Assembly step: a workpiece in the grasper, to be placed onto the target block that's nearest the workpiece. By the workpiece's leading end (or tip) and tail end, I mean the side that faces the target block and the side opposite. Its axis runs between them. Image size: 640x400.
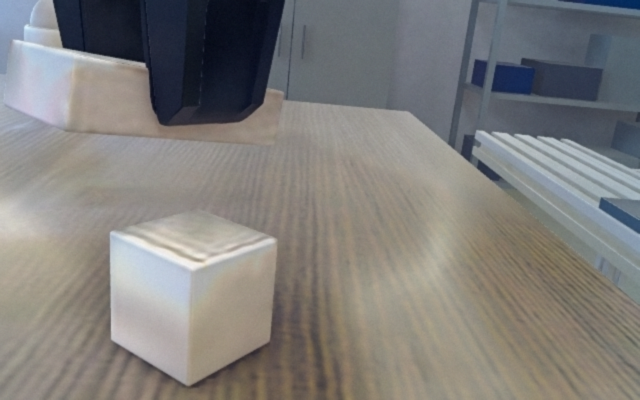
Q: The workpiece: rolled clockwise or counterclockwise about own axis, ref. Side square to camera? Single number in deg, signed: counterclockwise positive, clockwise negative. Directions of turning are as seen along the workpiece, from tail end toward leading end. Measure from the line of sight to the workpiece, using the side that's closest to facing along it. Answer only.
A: 35
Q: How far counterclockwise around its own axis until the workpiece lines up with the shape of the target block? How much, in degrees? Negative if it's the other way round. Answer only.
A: 5
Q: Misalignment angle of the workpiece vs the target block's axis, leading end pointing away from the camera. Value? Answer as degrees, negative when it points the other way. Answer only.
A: -5
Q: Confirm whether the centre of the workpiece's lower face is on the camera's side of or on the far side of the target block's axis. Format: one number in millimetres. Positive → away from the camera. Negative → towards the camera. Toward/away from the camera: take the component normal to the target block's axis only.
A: 15.2
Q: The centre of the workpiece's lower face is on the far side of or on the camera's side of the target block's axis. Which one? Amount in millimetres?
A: 15.2 mm to the far side
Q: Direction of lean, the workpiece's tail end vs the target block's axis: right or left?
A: Right
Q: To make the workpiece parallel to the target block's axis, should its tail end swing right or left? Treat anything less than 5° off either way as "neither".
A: Left
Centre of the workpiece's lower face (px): (151, 128)
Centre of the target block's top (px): (196, 234)
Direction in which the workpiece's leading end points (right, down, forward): [-0.20, 0.96, 0.19]
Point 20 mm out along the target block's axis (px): (199, 152)
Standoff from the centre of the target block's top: 21.9 mm
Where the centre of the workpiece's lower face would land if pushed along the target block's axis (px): (150, 212)
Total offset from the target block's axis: 18.8 mm
